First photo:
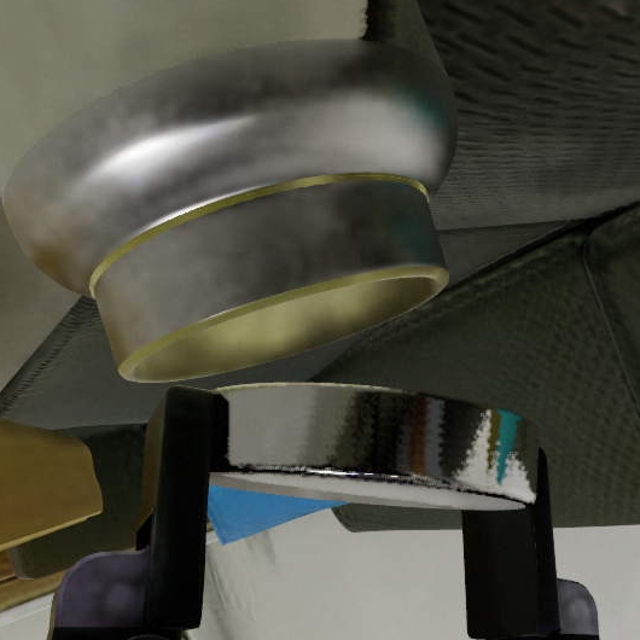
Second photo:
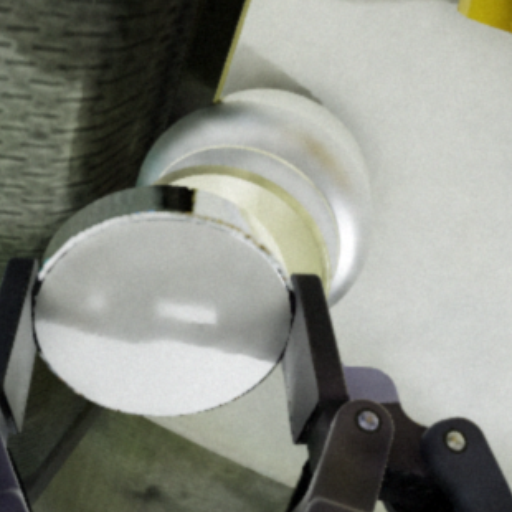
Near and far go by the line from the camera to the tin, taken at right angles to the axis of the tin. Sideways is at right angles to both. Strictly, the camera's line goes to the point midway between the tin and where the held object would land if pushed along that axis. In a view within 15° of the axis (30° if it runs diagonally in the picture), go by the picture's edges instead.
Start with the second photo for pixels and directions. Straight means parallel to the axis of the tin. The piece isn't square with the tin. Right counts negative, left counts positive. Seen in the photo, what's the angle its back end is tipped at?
-22°
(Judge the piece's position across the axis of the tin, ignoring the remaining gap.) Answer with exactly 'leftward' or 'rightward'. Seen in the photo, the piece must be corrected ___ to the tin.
rightward
